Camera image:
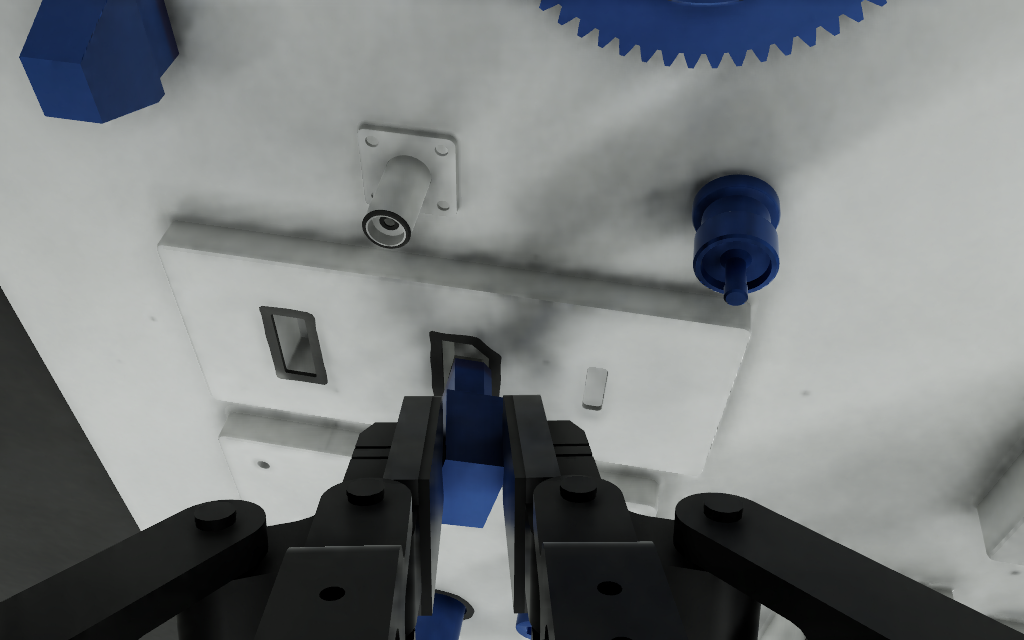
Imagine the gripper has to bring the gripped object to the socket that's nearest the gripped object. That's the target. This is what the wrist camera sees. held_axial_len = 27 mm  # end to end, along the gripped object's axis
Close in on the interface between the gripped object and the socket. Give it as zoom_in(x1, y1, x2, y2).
zoom_in(230, 230, 520, 520)
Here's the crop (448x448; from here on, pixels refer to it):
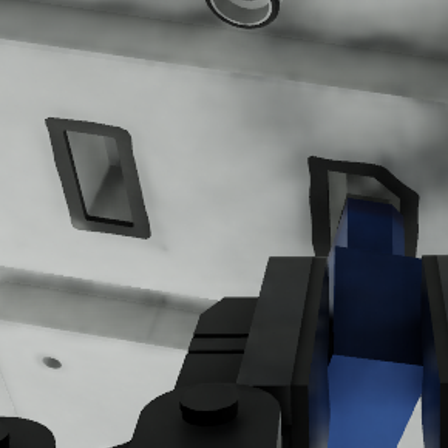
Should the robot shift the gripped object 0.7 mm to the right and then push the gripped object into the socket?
No. That move goes the wrong way. Swing the gripped object's rear end 11° to the left and 4° away from the viewer, pivoting on its leading end. Move the gripped object 0.7 mm to the left. Then slide it straight in.
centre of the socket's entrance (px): (363, 220)
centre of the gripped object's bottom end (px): (363, 242)
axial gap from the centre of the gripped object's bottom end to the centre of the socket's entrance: 3.4 mm
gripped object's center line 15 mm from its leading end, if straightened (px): (339, 333)
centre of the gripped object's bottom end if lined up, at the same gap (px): (358, 239)
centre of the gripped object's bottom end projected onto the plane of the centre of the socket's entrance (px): (368, 222)
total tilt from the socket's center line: 12°
